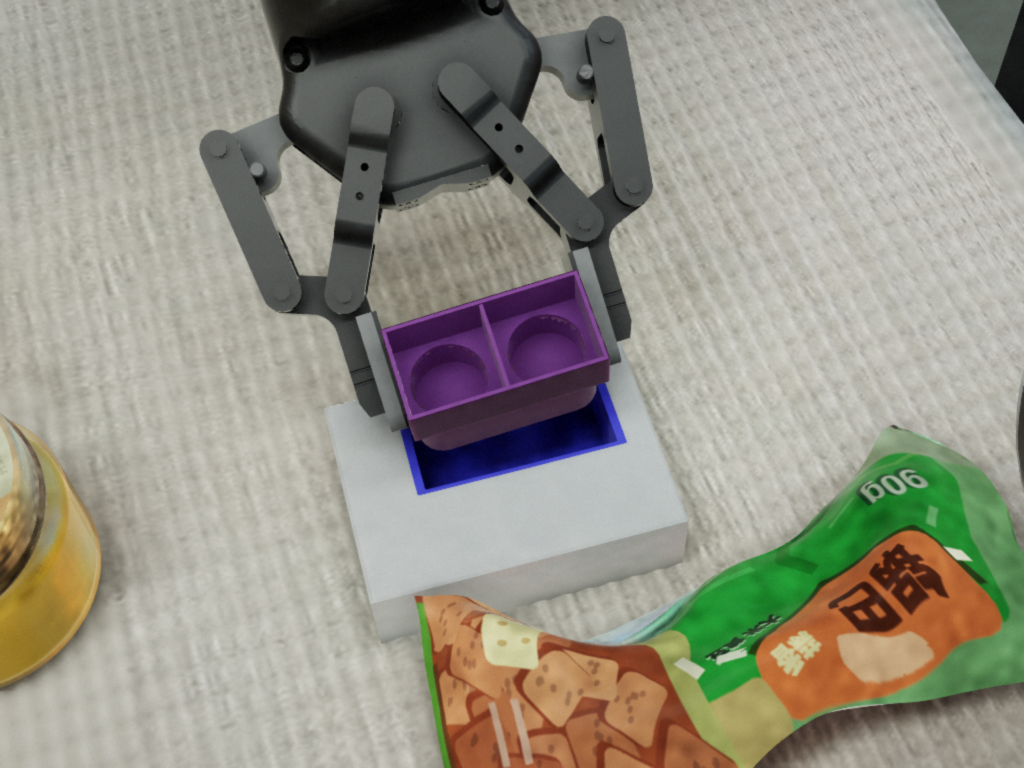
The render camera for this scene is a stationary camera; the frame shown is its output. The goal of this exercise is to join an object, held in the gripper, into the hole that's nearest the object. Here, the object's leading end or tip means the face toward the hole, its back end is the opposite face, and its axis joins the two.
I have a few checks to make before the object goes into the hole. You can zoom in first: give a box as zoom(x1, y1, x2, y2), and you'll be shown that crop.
zoom(310, 170, 730, 590)
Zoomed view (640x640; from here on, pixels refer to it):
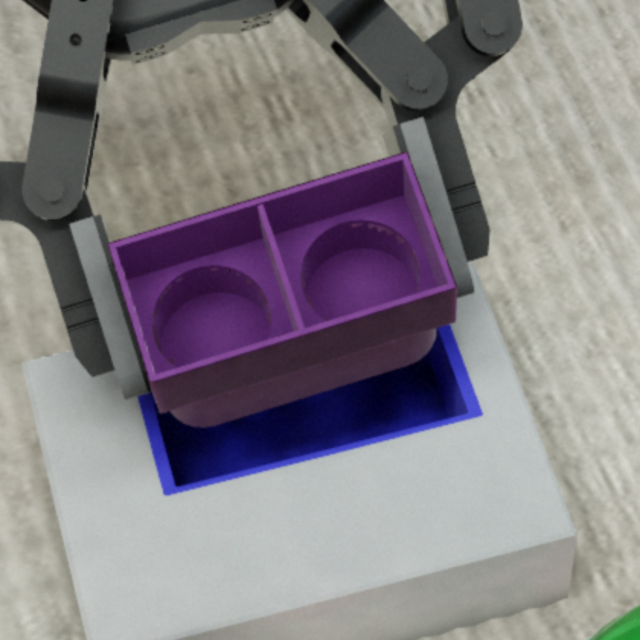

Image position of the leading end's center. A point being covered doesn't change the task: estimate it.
[292, 336]

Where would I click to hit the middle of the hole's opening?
[303, 386]

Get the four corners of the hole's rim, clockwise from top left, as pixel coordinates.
[141, 360], [424, 290], [468, 413], [175, 487]

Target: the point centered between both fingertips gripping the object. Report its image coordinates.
[295, 337]

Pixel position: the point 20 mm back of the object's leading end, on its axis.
[286, 301]

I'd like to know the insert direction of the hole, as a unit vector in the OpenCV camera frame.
[0.03, 0.54, 0.84]

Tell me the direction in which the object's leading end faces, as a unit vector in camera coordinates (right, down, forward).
[0.05, 0.36, 0.93]

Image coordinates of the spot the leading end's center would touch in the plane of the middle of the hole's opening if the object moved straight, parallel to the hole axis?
[294, 362]

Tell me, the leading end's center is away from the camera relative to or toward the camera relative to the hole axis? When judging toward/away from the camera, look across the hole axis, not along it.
Away

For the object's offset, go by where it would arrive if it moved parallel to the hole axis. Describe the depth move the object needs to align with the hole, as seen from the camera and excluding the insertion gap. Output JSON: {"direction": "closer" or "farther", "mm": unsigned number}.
{"direction": "closer", "mm": 6}

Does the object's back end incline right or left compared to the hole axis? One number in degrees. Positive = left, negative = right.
2

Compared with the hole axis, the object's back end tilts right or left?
Left

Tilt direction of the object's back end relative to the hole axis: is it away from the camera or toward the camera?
Toward

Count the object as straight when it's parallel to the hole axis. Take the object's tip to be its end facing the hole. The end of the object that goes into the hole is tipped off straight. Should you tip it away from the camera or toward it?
toward

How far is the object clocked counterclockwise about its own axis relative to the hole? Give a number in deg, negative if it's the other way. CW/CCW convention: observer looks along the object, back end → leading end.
2
